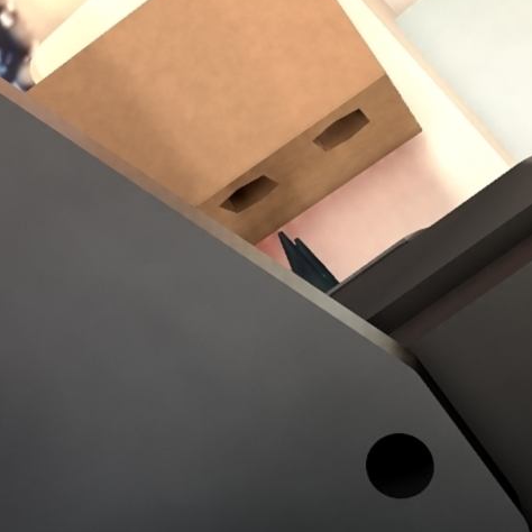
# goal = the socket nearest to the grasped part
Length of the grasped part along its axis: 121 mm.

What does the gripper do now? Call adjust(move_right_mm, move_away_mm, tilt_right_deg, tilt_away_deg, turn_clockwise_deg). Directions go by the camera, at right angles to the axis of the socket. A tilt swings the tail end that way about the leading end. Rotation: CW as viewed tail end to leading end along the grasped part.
adjust(-2.3, 2.9, -1, 0, 0)
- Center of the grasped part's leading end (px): [287, 235]
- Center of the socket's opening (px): [249, 194]
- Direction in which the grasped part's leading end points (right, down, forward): [-0.53, -0.82, 0.24]
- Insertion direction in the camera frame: [-0.51, -0.82, 0.25]
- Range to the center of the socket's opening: 16.1 cm
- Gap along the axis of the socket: 12 mm
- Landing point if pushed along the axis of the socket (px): [257, 184]
